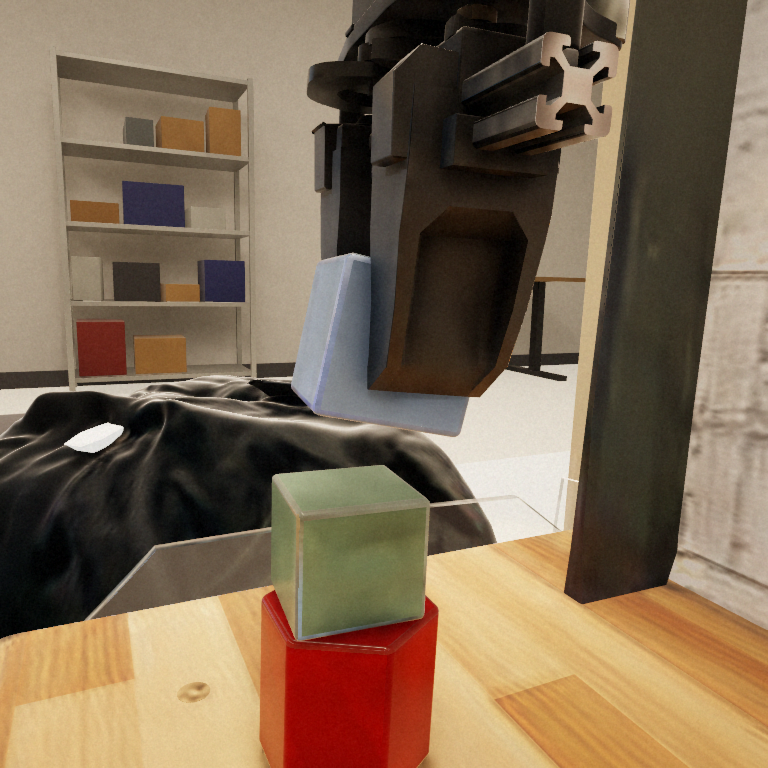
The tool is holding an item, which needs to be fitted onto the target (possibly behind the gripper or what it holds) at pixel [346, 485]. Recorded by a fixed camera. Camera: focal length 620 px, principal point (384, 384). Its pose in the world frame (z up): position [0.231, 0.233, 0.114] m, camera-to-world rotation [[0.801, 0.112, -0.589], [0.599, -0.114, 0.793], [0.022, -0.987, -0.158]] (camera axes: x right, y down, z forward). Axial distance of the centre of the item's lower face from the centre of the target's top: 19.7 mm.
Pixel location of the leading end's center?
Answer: (368, 413)
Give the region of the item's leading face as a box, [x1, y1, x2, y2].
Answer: [289, 390, 461, 439]
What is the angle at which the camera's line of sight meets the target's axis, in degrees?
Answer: 72°
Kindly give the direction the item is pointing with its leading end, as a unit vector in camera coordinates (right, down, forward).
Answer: [-0.21, 0.97, 0.08]
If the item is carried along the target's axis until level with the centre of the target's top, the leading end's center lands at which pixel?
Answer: (367, 505)
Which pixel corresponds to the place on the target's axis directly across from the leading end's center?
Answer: (347, 401)
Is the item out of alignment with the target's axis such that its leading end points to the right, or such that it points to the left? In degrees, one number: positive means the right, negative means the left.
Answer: -11
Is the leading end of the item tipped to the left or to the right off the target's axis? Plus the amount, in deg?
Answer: left, 11°
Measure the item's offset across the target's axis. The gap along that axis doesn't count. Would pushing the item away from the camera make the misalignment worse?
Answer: No
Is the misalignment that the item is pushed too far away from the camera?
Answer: No
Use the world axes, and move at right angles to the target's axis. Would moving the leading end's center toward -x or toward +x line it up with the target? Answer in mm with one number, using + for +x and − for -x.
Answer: -12
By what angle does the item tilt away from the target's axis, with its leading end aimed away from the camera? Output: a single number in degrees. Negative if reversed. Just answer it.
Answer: -4
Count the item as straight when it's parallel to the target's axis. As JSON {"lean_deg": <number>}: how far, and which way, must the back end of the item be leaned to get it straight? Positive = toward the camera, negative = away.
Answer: {"lean_deg": 4}
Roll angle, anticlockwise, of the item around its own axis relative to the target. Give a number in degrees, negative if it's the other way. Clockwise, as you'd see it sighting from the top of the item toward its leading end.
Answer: -3
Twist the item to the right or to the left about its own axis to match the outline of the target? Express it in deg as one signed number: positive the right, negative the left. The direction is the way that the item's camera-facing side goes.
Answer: 3
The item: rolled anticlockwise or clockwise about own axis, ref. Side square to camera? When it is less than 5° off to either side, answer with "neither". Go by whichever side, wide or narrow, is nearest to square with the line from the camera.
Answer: anticlockwise
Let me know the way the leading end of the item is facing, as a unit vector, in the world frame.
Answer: [-0.11, -0.17, -0.98]
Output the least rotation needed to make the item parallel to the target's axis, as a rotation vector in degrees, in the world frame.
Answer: [10, -6, 0]
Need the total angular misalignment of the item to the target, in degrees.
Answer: 12°
